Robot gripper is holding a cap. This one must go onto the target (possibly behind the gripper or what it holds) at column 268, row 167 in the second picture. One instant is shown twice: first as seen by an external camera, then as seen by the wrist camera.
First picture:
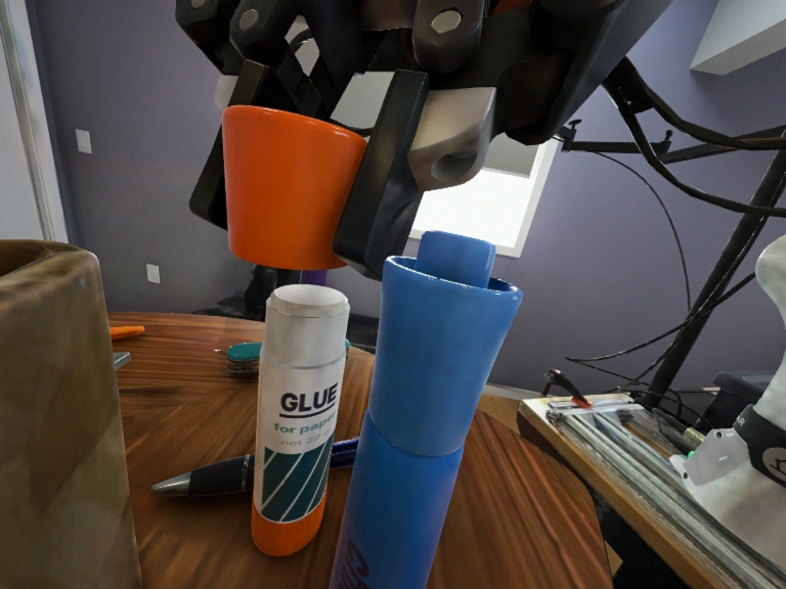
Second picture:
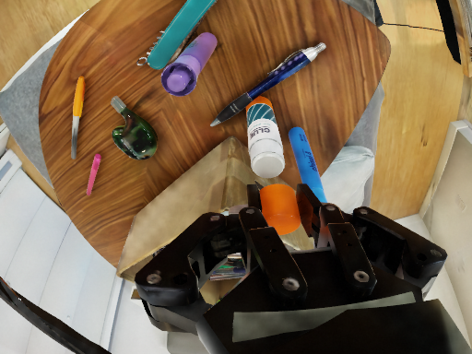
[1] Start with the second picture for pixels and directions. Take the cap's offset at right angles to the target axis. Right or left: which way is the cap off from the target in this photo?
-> It's off to the right.
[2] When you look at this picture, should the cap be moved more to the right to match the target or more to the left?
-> left
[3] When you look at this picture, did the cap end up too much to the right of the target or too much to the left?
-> right
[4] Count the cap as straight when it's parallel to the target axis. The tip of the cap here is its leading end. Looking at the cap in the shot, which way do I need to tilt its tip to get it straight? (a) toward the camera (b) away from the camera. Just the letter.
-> b
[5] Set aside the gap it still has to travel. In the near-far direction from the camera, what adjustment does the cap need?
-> Move it nearer the camera.
